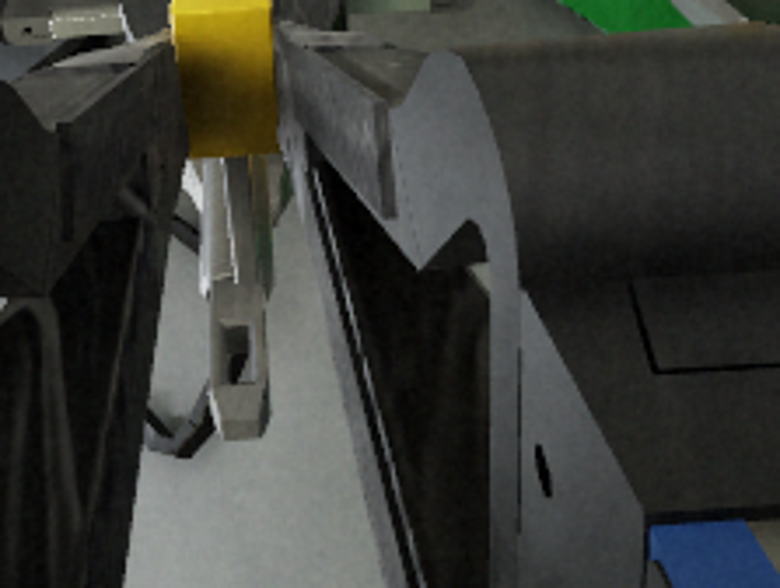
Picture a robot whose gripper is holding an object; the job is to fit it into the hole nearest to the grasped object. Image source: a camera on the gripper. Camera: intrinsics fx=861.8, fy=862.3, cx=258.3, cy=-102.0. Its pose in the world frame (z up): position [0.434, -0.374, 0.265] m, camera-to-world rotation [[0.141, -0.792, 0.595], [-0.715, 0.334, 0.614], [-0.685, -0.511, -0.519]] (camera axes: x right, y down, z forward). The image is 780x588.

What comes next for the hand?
Tilt the object's back end 3° to the near side, pivoting on its leading end. Move the object 2.9 mm left and 2.1 mm to the far side. Then slide it straight in.

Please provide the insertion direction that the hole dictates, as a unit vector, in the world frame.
[-0.40, 0.54, -0.74]

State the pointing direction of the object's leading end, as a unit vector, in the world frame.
[-0.44, 0.52, -0.73]

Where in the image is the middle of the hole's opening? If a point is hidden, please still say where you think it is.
(237, 350)

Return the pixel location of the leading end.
(248, 276)

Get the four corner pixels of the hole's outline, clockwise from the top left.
(222, 322), (250, 319), (253, 380), (222, 382)

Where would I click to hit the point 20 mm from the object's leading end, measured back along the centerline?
(238, 170)

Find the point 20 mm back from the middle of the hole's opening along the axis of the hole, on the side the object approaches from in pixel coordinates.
(226, 264)

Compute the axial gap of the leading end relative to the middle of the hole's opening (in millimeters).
19.4 mm

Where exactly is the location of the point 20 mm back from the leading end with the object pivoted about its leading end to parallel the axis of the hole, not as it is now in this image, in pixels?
(237, 175)

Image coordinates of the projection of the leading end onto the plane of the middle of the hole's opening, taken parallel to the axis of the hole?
(257, 359)
